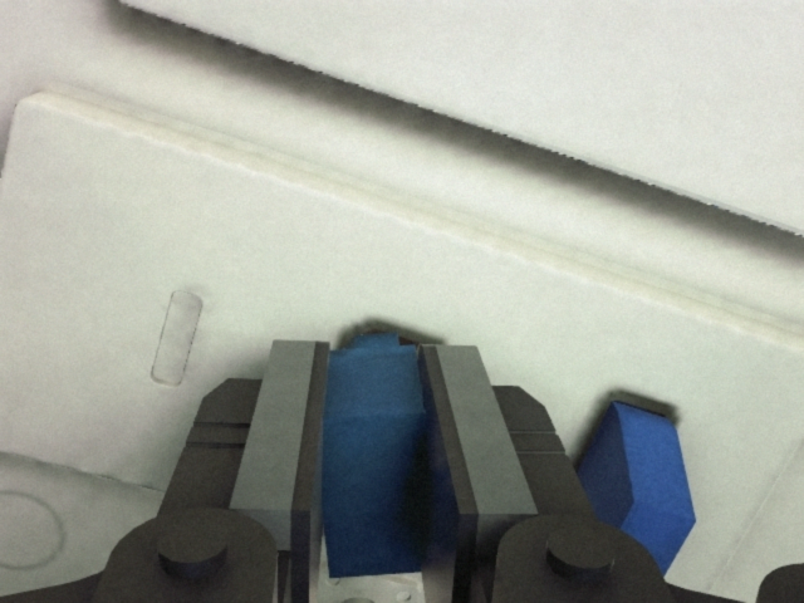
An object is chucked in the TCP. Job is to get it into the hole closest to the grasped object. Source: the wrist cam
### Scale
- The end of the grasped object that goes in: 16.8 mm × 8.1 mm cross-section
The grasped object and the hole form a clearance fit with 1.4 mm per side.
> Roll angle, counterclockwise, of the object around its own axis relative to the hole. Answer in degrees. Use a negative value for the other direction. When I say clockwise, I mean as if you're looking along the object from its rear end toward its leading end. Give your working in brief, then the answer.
Across its leading end, its midline runs from [344, 390] to [401, 386]
Matched to the hole, that would run from [345, 380] to [399, 396]
So it's rolled about 22° counterclockwise
Answer: +22

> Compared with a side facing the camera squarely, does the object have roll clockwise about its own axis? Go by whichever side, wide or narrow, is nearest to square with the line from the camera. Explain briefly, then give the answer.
Across its leading end, its midline runs from [344, 390] to [401, 386]
Square to the camera, that would run from [344, 389] to [401, 387]
So it's rolled about 2° counterclockwise
Answer: No

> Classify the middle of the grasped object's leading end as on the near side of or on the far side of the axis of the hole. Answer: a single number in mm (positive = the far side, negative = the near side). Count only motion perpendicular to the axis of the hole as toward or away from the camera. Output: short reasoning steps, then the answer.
Leading end at [372, 388], hole at [374, 397]
Gap along the axis ≈ 0.7 mm
Pushed straight in, it lands at [372, 386]
Its miss has a component of 11.5 px to the near side
Scale that way ≈ 6.29 px/mm
Offset = 11.5 / 6.29 = 1.8 mm
Answer: -1.8

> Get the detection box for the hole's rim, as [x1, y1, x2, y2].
[321, 333, 432, 464]

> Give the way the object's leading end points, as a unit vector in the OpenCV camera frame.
[-0.05, -0.37, 0.93]

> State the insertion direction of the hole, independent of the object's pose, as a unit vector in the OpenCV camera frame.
[-0.04, -0.38, 0.92]
